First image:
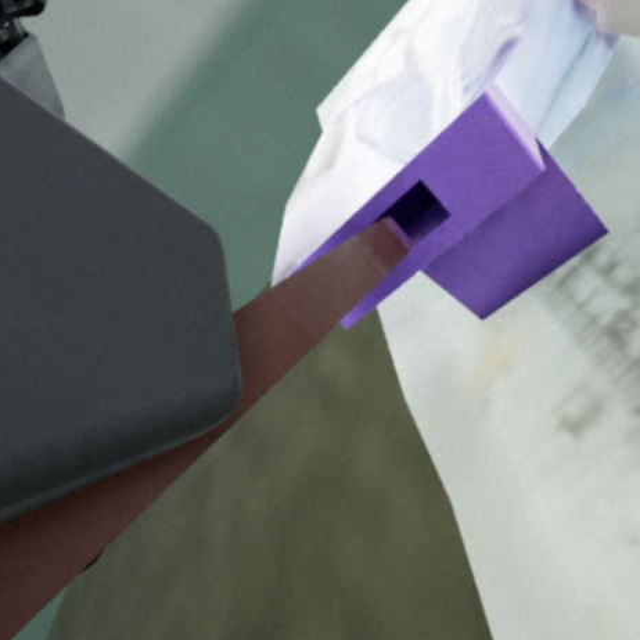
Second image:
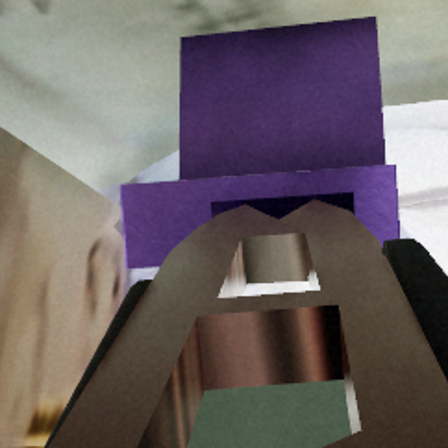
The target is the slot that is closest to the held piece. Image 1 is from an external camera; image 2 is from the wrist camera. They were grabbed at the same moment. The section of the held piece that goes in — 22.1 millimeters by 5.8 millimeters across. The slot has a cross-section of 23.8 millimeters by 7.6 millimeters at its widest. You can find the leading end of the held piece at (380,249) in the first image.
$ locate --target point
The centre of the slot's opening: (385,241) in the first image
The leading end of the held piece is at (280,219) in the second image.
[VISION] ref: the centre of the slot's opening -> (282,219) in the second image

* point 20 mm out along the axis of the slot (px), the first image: (349,291)
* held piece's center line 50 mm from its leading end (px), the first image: (114,468)
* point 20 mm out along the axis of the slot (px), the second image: (267,225)
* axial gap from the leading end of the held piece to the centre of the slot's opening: 4 mm
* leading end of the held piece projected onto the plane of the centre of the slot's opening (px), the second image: (282,218)
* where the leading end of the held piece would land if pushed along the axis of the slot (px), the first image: (386,242)
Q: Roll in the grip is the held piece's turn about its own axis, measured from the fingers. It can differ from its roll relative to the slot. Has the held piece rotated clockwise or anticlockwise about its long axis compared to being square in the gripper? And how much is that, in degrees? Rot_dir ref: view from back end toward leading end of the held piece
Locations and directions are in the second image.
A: anticlockwise, 0.6°
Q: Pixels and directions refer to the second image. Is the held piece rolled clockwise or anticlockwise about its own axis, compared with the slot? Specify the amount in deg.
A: anticlockwise, 0.4°
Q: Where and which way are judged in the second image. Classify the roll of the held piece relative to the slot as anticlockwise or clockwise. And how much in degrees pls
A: anticlockwise, 0.4°
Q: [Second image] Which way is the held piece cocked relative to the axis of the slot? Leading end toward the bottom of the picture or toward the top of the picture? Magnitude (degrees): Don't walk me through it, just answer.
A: up, 6.0°
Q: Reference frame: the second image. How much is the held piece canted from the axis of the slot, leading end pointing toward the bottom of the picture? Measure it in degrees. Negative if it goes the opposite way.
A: -6.0
